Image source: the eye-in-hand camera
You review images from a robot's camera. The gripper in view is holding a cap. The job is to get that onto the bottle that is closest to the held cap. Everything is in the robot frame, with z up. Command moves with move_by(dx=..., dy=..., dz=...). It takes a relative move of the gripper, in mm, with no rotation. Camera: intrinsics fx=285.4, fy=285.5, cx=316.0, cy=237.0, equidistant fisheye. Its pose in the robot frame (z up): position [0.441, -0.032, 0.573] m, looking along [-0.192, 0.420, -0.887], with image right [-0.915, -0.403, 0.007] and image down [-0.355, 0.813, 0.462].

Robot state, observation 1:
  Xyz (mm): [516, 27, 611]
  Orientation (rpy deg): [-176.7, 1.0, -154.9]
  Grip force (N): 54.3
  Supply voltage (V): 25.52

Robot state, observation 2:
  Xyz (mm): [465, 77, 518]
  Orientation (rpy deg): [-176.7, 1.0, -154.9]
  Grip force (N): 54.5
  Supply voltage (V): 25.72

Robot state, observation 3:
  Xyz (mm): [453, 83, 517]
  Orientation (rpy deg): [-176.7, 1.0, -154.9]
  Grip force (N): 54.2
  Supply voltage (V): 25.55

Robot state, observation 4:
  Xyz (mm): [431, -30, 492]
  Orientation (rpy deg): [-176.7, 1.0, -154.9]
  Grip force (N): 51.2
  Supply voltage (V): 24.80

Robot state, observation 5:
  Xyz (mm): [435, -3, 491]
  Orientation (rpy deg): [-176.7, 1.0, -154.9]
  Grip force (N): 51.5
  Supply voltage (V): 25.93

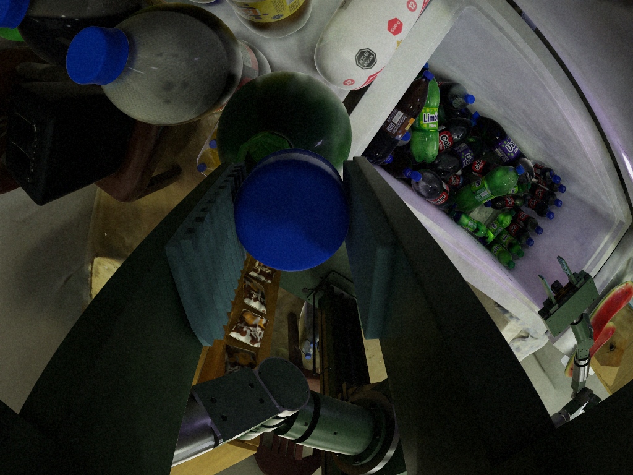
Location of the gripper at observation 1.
[516, 27, 611]
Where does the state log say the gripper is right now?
[435, -3, 491]
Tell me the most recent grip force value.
51.5 N
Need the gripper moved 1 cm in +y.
move_by(dx=0, dy=10, dz=0)
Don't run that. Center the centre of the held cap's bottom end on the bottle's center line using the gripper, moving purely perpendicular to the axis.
move_by(dx=15, dy=4, dz=0)
